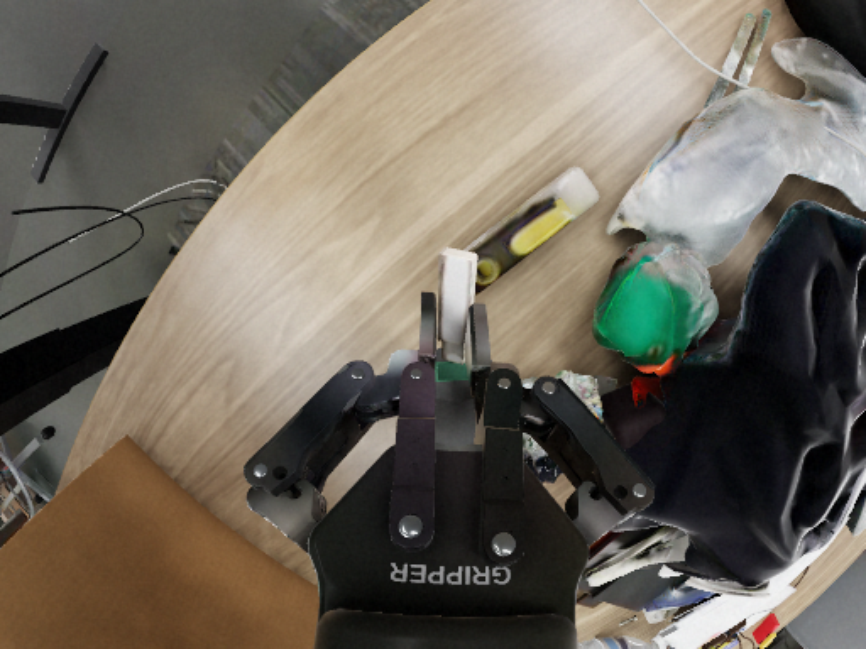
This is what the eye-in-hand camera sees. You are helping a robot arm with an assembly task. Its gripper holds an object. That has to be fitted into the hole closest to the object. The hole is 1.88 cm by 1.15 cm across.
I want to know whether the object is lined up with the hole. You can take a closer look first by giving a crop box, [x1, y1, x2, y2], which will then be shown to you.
[420, 260, 590, 430]
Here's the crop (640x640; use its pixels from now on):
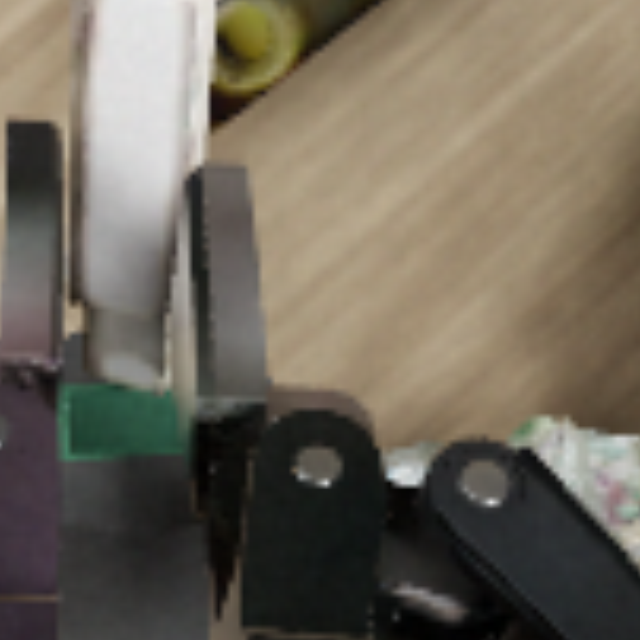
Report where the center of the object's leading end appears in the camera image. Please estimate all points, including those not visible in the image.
[128, 374]
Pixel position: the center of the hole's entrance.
[139, 419]
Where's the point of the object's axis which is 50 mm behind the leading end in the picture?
[145, 39]
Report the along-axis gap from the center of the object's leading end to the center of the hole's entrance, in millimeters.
8.0 mm
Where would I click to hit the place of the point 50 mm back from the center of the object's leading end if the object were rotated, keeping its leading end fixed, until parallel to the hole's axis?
[128, 35]
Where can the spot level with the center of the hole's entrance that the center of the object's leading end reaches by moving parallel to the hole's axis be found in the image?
[127, 419]
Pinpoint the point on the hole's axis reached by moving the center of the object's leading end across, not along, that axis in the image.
[139, 375]
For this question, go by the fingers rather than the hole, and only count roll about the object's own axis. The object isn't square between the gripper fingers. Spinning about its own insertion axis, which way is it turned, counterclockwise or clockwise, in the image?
clockwise
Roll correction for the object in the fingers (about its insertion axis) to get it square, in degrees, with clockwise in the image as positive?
-21.4°
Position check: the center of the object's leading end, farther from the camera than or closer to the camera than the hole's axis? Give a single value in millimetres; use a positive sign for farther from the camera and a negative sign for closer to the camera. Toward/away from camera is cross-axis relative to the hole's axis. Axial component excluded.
0.1
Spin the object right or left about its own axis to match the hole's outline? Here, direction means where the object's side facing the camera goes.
right
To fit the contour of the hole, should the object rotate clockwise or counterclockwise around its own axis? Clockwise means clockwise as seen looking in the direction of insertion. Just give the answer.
counterclockwise
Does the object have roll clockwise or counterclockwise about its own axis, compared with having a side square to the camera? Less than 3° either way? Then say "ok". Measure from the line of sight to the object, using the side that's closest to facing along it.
clockwise
